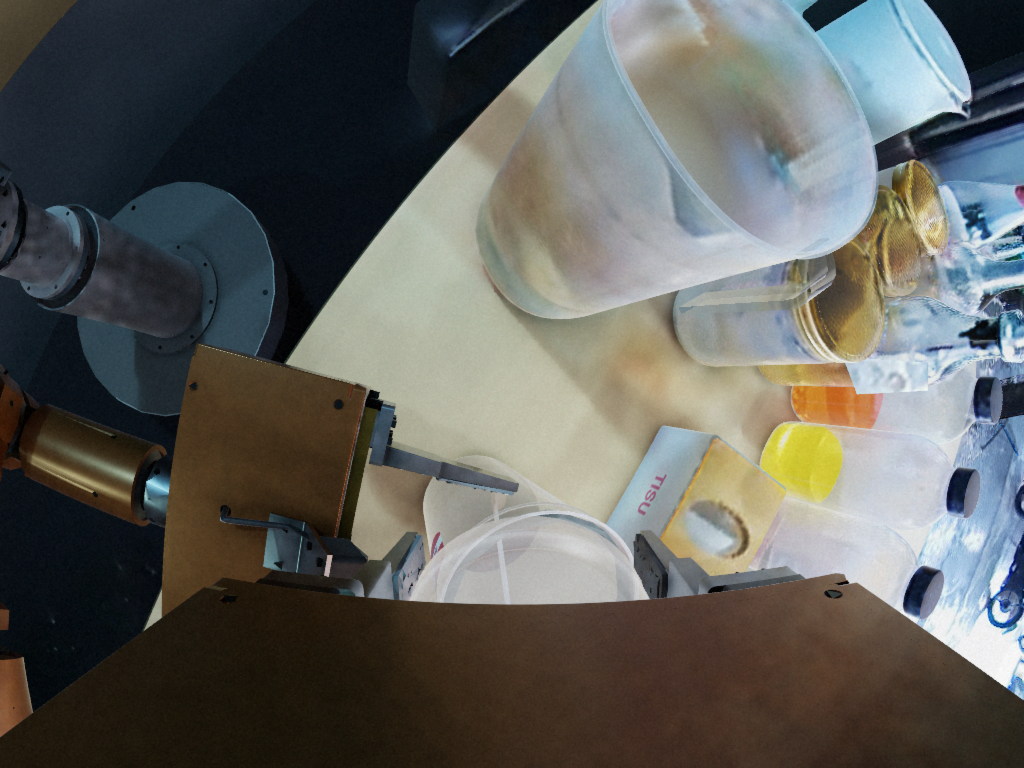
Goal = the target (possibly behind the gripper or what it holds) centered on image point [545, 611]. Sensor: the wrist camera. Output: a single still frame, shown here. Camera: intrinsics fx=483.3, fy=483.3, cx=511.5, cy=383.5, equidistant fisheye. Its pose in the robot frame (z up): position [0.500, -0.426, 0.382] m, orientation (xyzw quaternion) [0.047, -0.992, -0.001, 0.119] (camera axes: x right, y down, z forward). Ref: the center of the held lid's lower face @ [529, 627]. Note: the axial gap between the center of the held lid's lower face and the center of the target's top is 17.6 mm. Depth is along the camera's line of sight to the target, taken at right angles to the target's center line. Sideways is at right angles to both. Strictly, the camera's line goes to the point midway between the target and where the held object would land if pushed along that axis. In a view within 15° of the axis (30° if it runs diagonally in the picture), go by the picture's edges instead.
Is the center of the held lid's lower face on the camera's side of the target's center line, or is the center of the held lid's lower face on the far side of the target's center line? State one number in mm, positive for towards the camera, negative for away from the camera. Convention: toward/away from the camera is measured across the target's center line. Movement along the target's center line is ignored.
9

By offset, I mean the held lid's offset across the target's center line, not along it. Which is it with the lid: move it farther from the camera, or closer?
Move it farther from the camera, 9 mm.

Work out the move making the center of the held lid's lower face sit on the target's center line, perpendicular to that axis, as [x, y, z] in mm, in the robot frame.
[-12.9, 2.0, 0.0]

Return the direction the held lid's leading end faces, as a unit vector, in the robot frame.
[-0.25, -0.03, -0.97]

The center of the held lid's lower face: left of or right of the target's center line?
Left

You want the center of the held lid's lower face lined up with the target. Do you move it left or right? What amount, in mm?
Right, 10 mm

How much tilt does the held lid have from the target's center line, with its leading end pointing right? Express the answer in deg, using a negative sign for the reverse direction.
12.9

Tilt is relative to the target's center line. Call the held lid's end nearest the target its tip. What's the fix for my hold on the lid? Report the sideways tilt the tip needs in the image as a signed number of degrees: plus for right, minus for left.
-12.9°

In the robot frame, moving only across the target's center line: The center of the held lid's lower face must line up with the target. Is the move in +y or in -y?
+y

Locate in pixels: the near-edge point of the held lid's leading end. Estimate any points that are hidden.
[471, 529]

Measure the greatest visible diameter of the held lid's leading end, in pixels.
237 px

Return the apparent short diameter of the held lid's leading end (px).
198 px

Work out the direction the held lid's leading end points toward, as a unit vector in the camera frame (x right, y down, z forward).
[0.01, -0.02, 1.00]

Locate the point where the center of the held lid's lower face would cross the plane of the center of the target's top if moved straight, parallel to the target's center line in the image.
[518, 608]

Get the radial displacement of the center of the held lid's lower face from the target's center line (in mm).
13 mm
